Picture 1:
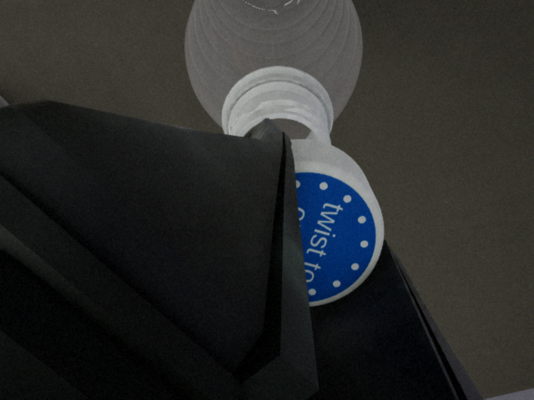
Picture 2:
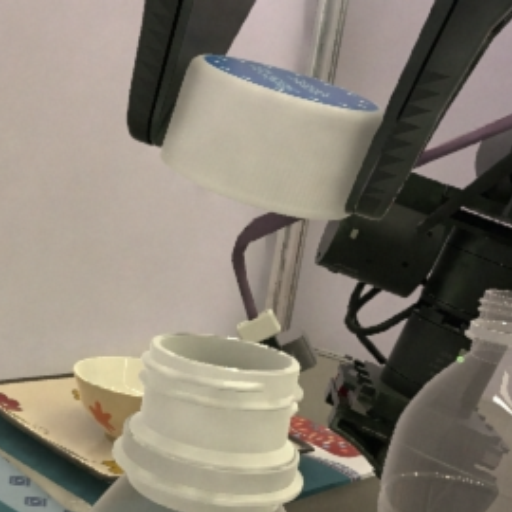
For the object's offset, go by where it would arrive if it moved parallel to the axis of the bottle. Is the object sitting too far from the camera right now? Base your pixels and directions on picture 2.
No
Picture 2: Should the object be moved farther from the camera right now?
Yes
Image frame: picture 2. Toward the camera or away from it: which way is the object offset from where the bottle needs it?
Toward
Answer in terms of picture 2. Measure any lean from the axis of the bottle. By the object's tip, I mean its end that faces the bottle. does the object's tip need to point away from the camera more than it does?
no
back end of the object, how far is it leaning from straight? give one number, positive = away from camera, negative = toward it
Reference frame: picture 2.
-11.9°
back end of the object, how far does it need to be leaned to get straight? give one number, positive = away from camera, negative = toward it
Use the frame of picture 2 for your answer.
+11.9°
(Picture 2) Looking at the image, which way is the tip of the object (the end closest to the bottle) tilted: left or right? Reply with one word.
left
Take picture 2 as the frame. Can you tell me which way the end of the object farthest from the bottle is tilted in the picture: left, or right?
Right
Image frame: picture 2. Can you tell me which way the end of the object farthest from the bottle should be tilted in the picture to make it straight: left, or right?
Left
